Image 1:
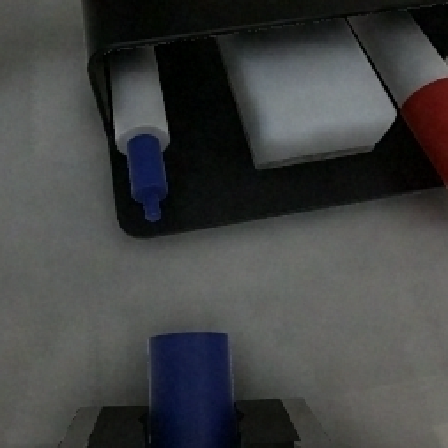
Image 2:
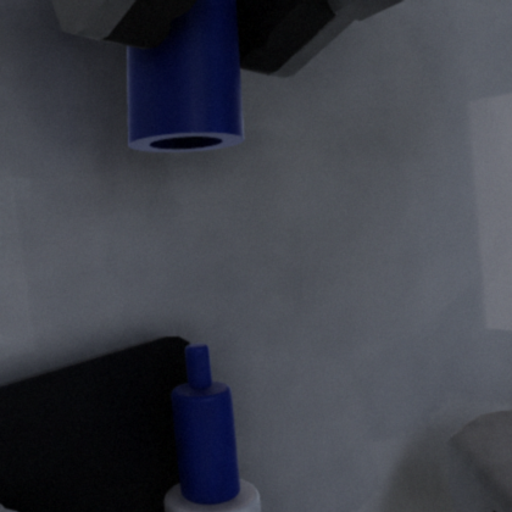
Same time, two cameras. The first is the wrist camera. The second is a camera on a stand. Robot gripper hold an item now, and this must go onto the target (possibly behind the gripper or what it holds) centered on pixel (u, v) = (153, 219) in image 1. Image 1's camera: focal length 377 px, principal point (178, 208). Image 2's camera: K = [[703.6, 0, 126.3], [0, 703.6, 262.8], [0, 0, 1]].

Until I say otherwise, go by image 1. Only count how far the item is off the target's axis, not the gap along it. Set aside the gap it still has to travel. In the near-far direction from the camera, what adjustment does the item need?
Move it farther from the camera.
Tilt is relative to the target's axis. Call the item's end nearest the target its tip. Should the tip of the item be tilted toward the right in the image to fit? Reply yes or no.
no
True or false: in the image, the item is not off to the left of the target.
True
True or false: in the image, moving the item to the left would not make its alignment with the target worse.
True
